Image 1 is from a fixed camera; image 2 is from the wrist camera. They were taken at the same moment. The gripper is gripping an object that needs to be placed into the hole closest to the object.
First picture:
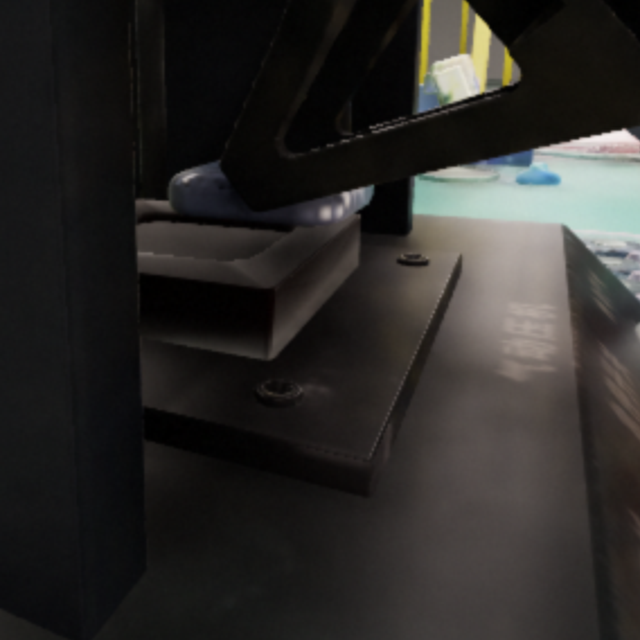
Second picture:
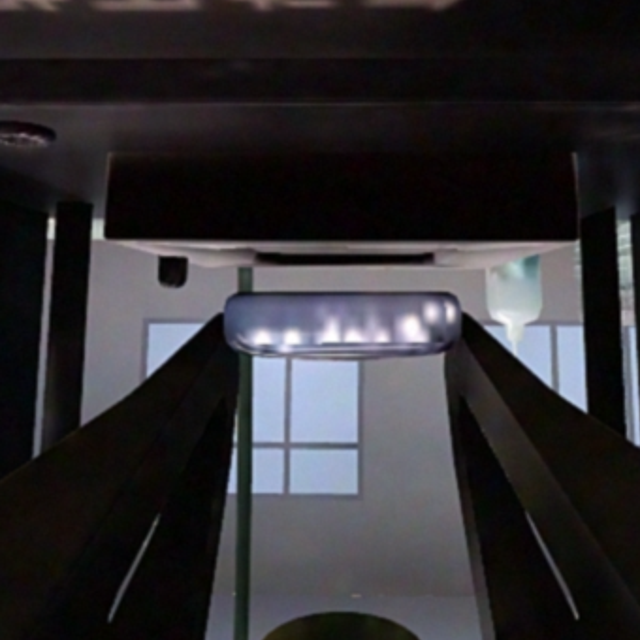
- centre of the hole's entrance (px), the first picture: (186, 231)
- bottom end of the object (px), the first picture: (270, 207)
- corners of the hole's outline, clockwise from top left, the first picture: (57, 242), (146, 209), (305, 221), (244, 263)
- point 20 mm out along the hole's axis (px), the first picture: (185, 158)
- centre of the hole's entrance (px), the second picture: (344, 258)
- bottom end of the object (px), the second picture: (340, 293)
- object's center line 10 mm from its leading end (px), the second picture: (340, 348)
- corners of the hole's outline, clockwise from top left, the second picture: (211, 246), (471, 248), (436, 265), (255, 264)
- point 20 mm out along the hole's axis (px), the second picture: (343, 349)
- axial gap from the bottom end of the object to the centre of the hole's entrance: 0.008 m
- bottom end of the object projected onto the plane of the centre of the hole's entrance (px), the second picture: (340, 248)
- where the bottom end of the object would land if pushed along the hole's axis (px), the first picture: (270, 239)
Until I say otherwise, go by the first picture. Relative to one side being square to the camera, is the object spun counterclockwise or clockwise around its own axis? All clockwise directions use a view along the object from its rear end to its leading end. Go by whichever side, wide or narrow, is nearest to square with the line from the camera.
clockwise
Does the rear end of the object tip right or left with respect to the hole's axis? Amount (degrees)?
left, 0.3°
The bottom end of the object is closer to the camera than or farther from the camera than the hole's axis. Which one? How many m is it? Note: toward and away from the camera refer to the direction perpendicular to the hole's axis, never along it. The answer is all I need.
closer, 0.009 m
